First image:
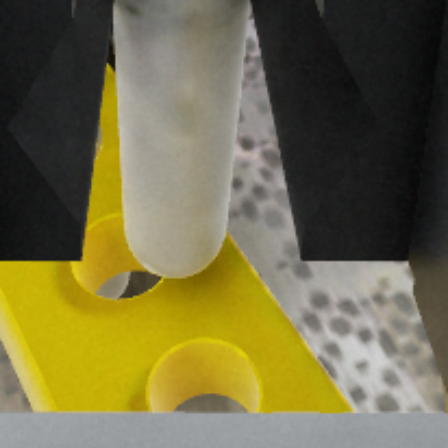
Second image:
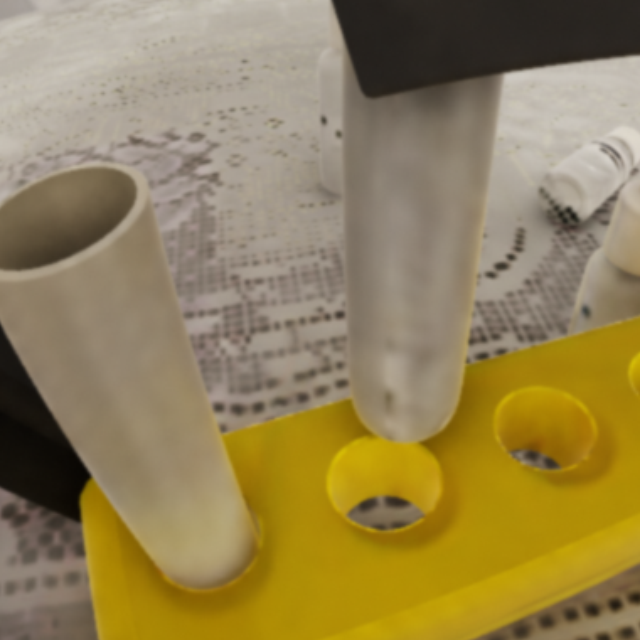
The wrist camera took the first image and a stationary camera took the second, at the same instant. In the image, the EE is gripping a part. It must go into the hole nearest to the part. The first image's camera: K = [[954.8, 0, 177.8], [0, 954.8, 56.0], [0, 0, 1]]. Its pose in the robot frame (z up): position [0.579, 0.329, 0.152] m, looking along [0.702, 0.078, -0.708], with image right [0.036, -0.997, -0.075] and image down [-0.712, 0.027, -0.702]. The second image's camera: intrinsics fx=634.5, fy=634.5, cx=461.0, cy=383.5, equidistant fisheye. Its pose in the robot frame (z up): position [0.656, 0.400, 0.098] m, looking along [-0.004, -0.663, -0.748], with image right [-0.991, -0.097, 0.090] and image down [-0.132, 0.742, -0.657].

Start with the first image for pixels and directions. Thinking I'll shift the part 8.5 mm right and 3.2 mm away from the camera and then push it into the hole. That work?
Not yet. That move goes the wrong way. Tilt the part's upper end 5° left, pivoting on its lower end. Move the part 8.5 mm left and 3.2 mm away from the camera. Then guide it straight in.

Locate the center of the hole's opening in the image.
[122, 254]

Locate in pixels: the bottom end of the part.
[174, 246]

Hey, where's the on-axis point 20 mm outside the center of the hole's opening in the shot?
[106, 180]

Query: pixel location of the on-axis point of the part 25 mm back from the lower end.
[177, 145]

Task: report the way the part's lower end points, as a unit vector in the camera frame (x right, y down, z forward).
[-0.02, 0.71, 0.71]

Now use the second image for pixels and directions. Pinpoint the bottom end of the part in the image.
[404, 415]

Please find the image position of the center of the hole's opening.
[384, 480]

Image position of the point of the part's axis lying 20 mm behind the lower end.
[408, 306]

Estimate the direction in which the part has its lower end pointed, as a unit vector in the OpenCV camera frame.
[-0.09, 0.72, 0.68]

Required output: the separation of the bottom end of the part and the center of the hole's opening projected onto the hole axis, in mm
4.2 mm

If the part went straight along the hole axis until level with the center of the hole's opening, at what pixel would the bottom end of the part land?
[403, 432]

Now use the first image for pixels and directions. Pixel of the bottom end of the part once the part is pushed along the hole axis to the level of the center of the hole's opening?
[176, 261]

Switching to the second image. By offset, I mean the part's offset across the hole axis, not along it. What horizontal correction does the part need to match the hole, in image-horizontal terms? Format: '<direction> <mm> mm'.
left 2.7 mm

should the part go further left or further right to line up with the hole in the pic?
further left
